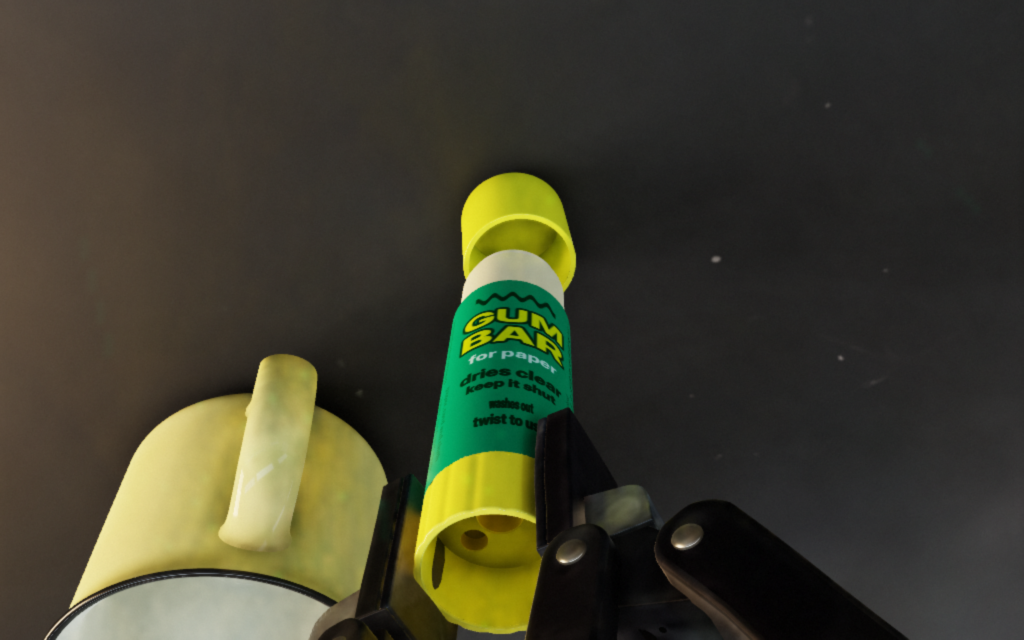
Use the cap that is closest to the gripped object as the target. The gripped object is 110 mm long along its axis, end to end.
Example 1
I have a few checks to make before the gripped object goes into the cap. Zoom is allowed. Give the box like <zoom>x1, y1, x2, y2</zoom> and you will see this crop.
<zoom>320, 110, 810, 600</zoom>
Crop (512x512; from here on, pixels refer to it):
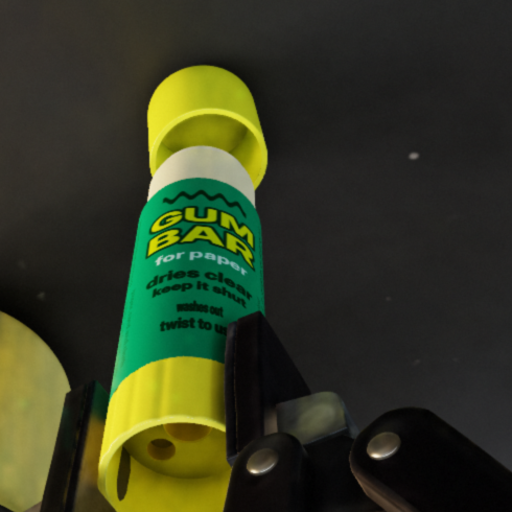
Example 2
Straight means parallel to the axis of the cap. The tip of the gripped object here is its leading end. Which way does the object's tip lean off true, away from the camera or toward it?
Away
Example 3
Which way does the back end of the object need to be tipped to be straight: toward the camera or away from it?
The back end needs to be tipped away from the camera.
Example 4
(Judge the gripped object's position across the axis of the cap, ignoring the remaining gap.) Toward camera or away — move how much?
5.3 mm toward the camera.
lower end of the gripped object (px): [202, 187]
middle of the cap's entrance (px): [208, 161]
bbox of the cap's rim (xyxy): [155, 113, 261, 207]
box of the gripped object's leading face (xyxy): [154, 144, 250, 229]
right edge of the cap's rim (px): [261, 154]
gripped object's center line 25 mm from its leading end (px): [199, 235]
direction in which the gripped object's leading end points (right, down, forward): [0.03, -0.48, 0.88]
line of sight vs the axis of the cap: 29.2 degrees
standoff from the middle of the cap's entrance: 3.7 mm
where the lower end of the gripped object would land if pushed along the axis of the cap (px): [201, 180]
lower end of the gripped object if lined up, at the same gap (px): [209, 168]
